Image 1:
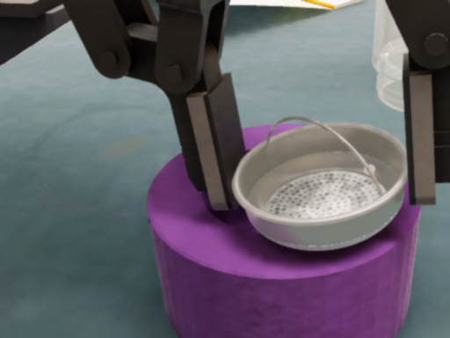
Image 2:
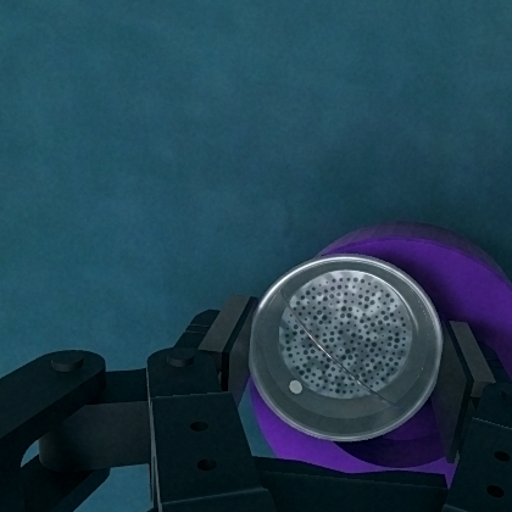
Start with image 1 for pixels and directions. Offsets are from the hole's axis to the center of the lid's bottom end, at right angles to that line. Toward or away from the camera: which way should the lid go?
Away from the camera

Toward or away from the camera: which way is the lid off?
Toward the camera

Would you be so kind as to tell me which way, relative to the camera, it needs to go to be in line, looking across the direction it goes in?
Away from the camera

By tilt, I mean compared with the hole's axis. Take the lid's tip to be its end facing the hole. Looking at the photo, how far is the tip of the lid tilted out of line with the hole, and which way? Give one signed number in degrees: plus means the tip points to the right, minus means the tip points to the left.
9°

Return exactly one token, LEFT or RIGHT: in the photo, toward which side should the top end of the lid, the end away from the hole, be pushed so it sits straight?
RIGHT

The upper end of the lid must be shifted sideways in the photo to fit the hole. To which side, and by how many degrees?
Right, 9°

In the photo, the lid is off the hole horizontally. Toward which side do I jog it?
The left side
